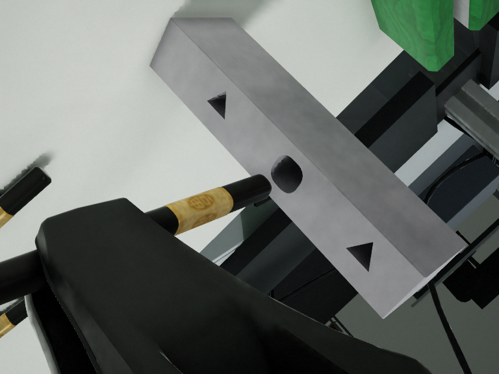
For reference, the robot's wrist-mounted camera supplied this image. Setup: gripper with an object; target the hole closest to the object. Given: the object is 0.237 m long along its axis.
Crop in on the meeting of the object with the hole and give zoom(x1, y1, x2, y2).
zoom(210, 130, 350, 270)
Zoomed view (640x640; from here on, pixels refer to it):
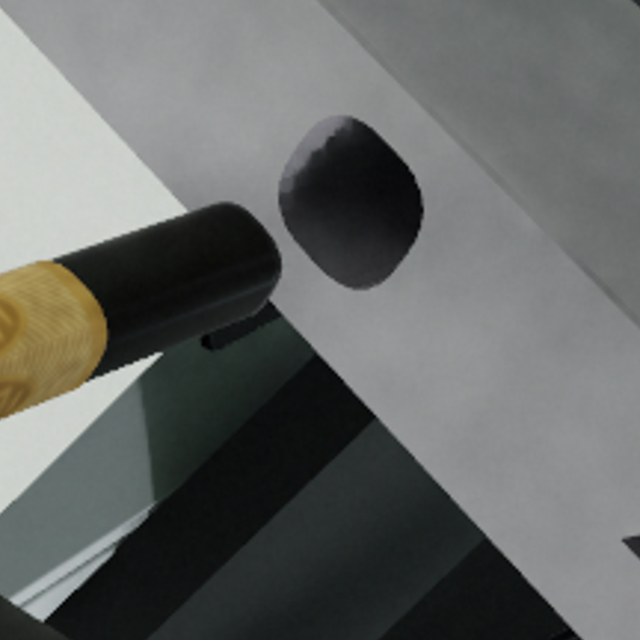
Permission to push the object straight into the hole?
No. Shift the object 3 mm nearer to the camera. Then guide it straight in.
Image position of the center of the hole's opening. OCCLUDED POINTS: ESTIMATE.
(349,202)
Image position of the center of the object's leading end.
(240,257)
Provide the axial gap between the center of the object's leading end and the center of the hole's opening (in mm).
9
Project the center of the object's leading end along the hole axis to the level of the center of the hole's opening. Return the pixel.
(323,228)
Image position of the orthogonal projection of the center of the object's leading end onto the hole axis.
(265,231)
